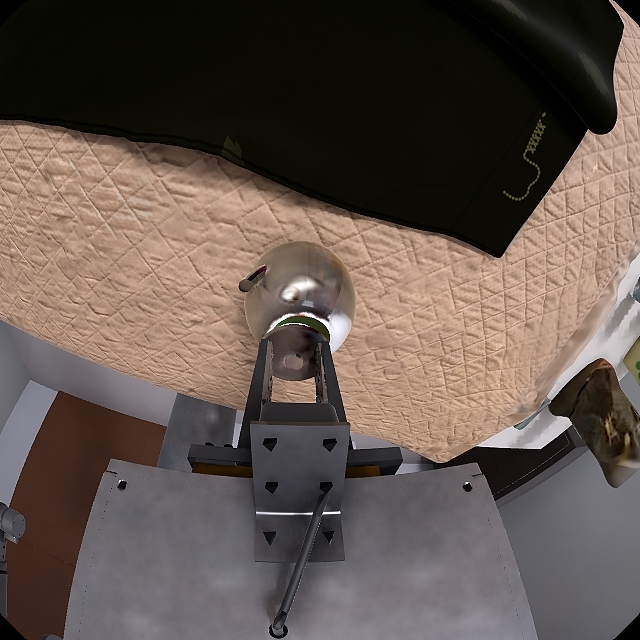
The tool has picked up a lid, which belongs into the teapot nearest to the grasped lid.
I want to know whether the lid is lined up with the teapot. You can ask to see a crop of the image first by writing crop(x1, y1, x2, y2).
crop(220, 280, 330, 390)
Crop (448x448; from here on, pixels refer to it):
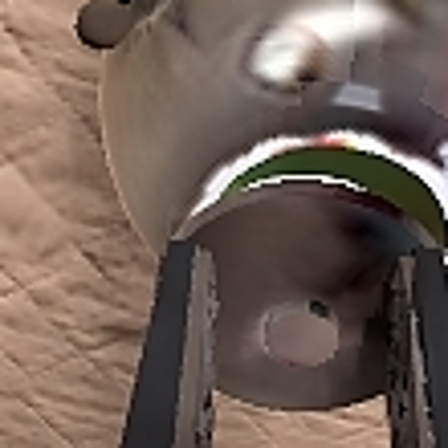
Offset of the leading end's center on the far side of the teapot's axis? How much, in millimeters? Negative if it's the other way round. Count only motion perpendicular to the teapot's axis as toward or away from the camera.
0
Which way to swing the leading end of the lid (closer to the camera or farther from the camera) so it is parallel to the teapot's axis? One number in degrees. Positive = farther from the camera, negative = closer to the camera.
-4
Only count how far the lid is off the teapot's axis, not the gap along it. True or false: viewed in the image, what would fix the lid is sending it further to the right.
True
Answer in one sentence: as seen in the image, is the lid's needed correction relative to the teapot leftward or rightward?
Its needed correction is rightward.
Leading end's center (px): (303, 265)
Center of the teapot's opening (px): (327, 241)
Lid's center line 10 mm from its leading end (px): (302, 306)
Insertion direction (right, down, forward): [-0.06, -0.62, 0.78]
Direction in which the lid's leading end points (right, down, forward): [-0.06, -0.57, 0.82]
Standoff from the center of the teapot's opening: 6 mm
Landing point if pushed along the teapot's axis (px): (303, 241)
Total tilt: 4°
